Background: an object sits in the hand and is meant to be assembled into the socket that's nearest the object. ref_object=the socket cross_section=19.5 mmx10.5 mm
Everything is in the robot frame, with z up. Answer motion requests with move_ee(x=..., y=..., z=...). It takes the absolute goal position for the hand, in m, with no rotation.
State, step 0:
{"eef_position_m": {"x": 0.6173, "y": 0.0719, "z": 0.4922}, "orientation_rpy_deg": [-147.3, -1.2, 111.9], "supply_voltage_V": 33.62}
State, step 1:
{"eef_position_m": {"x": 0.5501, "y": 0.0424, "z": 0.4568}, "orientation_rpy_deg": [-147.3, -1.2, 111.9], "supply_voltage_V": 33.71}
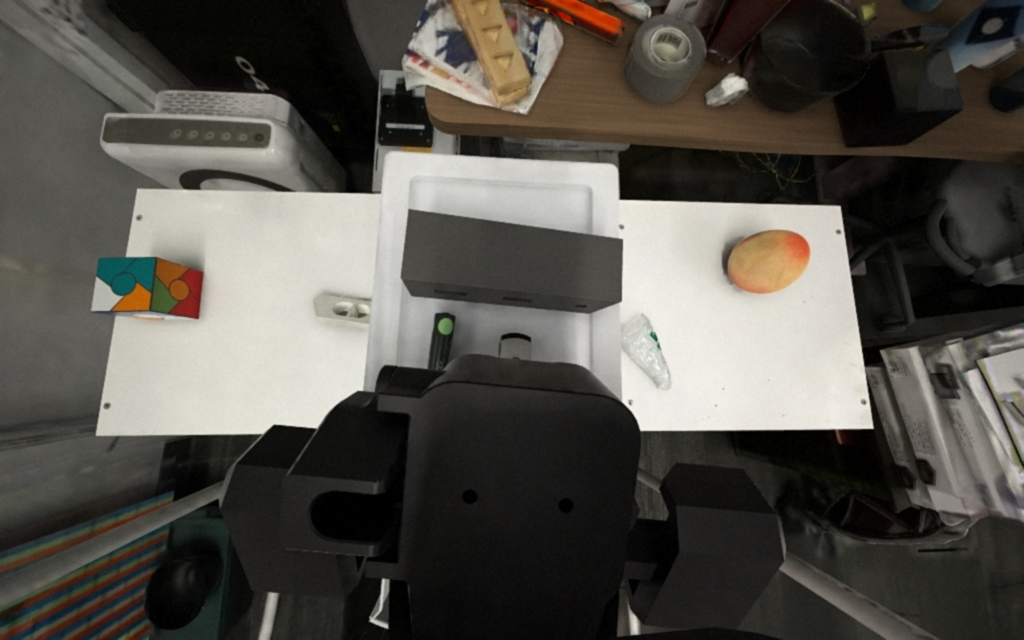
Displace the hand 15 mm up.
move_ee(x=0.5501, y=0.0424, z=0.4718)

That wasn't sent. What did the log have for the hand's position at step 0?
{"x": 0.6173, "y": 0.0719, "z": 0.4922}
